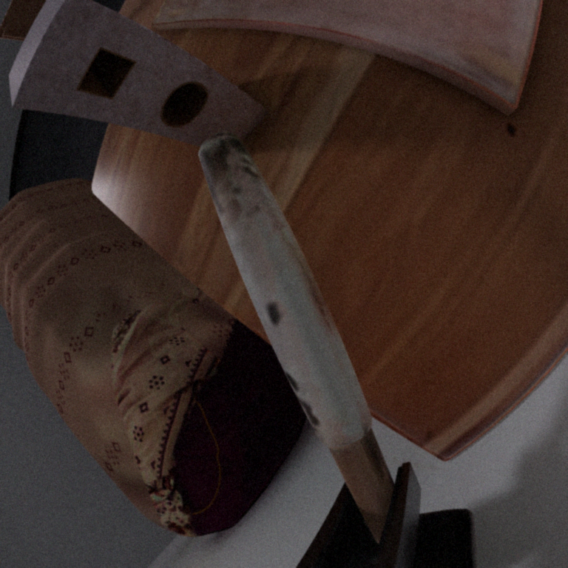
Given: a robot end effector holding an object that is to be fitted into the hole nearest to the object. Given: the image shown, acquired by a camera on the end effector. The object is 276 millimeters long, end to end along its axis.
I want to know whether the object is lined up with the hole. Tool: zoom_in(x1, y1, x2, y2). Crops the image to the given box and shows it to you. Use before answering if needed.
zoom_in(80, 40, 400, 360)
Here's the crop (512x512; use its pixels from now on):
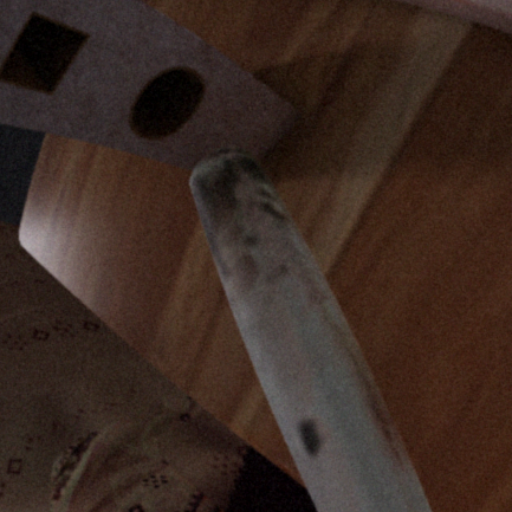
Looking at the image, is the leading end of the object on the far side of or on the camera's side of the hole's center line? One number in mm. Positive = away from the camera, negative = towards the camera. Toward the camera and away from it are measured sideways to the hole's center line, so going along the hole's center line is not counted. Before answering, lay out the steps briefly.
Leading end at (222, 167), hole at (168, 104)
Gap along the axis ≈ 29.6 mm
Pushed straight in, it lands at (175, 122)
Its miss has a component of 18.4 px away from the camera
Scale that way ≈ 1.9 px/mm
Offset = 18.4 / 1.9 = 9.7 mm
Answer: +9.7
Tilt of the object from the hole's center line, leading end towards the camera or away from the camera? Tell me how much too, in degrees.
away, 7°
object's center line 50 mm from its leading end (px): (279, 295)
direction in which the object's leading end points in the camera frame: [-0.41, -0.90, 0.14]
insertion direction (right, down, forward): [-0.65, -0.75, 0.08]
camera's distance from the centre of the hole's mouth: 16.1 cm
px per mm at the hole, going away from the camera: 2.0
